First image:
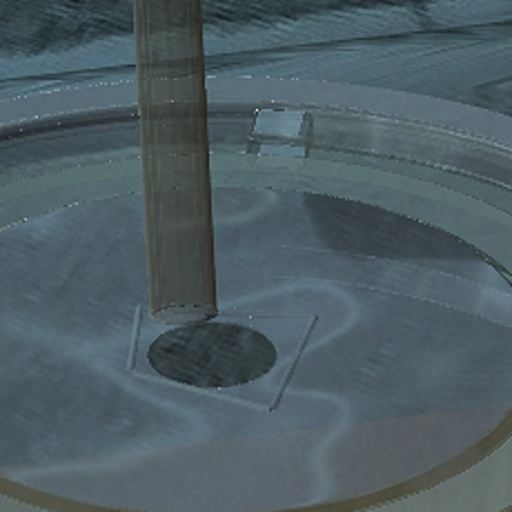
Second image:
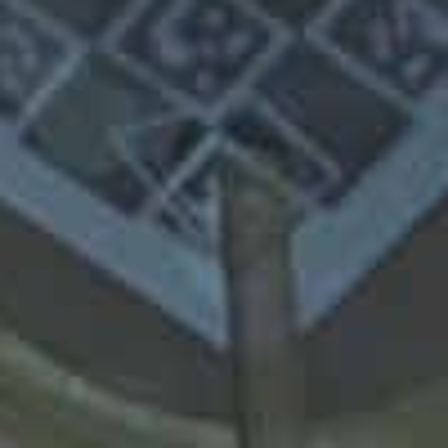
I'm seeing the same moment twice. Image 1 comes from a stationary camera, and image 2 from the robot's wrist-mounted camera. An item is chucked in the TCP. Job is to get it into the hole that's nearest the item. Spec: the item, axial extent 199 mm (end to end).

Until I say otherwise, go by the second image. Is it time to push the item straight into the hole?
No. Swing the item's rear end 13° left and 5° closer to the camera, pivoting on its leading end. Move the item 3 mm left and 3 mm farther from the camera. Then slide it straight in.
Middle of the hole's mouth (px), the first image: [229, 349]
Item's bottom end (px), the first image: [183, 315]
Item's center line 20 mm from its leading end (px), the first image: [171, 91]
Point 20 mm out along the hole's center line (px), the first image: [222, 145]
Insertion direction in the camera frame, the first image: [0.04, 0.86, 0.50]
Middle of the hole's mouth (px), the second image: [215, 177]
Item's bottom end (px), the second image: [249, 174]
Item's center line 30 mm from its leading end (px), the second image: [270, 400]
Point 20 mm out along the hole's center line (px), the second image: [180, 294]
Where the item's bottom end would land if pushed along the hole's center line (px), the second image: [253, 159]
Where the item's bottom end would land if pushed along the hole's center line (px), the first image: [184, 342]
